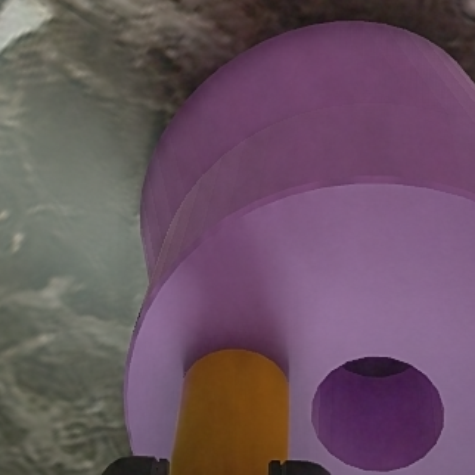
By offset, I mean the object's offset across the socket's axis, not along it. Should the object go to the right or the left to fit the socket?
It should go to the right.
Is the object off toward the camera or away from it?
toward
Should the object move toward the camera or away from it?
away
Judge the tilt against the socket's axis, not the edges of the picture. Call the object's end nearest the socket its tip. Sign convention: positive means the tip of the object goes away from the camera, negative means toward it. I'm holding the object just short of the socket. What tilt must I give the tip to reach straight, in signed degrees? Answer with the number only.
5
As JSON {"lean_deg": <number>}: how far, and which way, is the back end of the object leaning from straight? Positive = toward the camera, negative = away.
{"lean_deg": -5}
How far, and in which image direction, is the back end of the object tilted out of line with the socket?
3° to the right
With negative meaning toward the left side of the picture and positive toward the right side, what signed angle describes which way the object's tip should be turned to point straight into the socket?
+3°
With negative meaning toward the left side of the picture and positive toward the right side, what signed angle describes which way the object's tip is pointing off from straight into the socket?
-3°
